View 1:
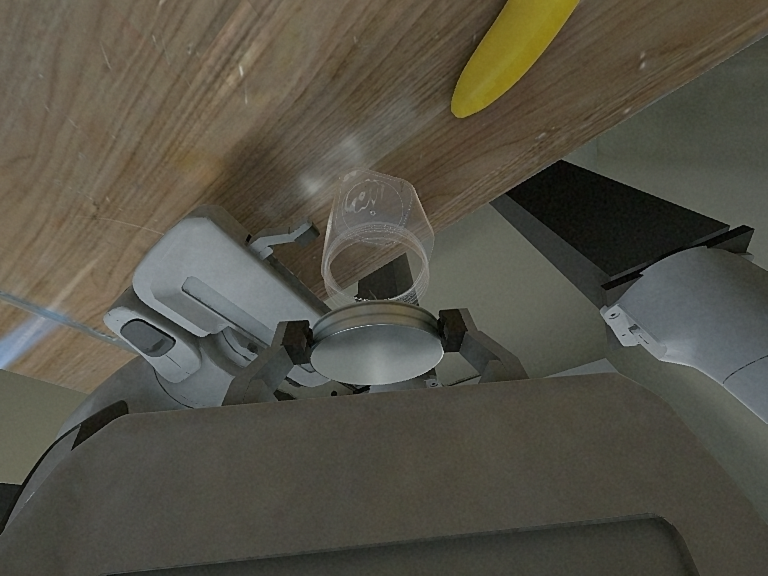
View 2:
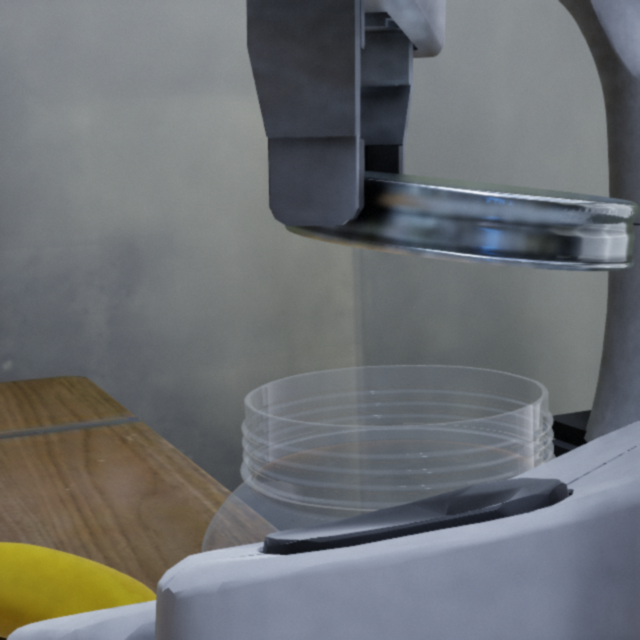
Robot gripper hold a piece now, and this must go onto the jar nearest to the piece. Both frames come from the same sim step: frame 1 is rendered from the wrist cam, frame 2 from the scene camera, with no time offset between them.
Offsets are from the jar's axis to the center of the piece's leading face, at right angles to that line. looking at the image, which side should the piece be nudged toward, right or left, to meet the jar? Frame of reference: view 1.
right
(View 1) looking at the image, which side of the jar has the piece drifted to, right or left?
left
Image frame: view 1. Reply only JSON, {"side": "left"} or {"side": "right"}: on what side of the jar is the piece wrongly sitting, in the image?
{"side": "left"}
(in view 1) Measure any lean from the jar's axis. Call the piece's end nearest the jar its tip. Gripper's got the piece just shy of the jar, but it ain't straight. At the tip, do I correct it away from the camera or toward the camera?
Away
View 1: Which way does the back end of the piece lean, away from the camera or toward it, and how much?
Away from the camera, 8 degrees.
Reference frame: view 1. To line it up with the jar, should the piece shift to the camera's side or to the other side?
the camera's side
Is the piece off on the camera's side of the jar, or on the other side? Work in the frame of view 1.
the other side
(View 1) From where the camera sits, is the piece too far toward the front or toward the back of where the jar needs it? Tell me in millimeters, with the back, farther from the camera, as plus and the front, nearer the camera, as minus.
+16.4 mm
